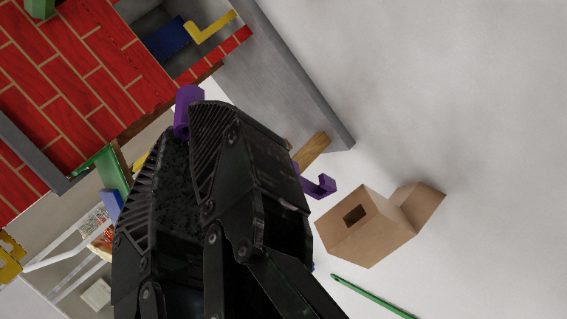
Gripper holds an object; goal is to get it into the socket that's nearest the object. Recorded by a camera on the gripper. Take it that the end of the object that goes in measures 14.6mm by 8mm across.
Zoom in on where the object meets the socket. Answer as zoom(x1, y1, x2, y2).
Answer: zoom(280, 150, 390, 260)
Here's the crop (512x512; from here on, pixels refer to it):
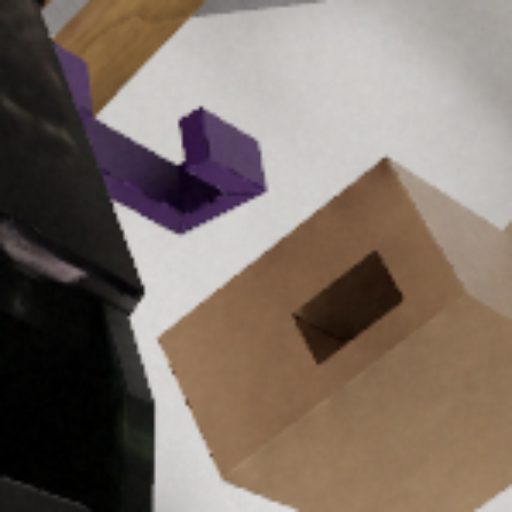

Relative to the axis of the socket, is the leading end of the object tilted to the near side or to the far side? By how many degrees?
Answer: near side, 4°

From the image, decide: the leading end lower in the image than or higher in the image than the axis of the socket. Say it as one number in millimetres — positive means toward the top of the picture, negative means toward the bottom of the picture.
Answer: 5.8

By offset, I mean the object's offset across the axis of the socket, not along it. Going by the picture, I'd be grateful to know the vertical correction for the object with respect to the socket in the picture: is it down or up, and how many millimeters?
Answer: Down, 5.8 mm

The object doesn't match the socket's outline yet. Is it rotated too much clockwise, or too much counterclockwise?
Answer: It's rotated too much clockwise.

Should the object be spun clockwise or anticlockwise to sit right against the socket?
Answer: anticlockwise

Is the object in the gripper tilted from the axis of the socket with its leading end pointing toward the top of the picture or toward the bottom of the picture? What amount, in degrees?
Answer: 0°

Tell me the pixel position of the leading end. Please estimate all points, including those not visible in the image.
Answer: [219, 189]

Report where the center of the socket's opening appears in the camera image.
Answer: [346, 307]

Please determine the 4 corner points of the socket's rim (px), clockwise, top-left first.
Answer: [291, 314], [376, 248], [405, 299], [317, 366]

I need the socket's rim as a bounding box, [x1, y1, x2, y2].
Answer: [291, 248, 405, 366]

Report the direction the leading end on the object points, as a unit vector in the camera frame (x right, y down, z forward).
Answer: [0.67, 0.39, 0.63]

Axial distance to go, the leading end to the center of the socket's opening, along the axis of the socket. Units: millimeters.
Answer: 34.9 mm

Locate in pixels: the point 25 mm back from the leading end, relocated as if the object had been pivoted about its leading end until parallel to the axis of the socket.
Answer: [104, 124]

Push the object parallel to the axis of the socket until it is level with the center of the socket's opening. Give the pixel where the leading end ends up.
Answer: [358, 267]
